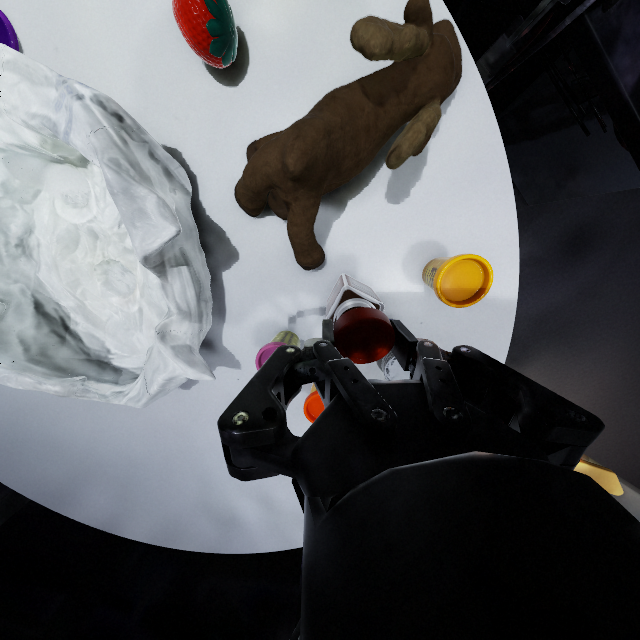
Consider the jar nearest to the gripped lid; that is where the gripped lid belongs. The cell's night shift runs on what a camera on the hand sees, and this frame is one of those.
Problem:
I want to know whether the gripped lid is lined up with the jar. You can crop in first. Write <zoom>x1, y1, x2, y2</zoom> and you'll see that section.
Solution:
<zoom>310, 250, 420, 360</zoom>
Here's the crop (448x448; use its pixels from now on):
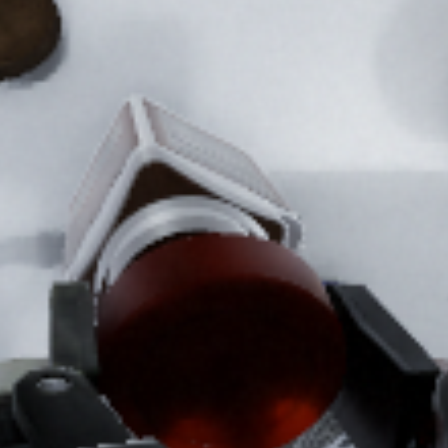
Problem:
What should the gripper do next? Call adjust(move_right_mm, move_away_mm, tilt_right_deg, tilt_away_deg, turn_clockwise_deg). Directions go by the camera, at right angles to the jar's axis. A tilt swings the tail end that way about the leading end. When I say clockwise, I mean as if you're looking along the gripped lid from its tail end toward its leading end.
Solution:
adjust(-1.6, -1.5, 1, -16, 0)
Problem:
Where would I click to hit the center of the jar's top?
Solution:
(194, 311)
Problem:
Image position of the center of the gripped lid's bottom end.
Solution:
(209, 331)
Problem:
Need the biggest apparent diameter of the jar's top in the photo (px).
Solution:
198
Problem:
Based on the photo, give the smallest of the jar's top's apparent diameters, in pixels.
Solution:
180
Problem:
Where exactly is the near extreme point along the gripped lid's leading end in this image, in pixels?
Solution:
(181, 237)
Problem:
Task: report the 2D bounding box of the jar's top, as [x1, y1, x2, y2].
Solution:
[96, 216, 293, 399]
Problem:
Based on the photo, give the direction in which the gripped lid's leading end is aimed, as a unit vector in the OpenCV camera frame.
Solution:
[-0.02, -0.59, 0.81]
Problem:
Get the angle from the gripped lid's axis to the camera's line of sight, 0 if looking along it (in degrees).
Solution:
40
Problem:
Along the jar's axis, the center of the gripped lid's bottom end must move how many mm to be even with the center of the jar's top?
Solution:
7.7 mm
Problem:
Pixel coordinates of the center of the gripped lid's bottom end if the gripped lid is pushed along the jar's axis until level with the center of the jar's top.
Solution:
(204, 315)
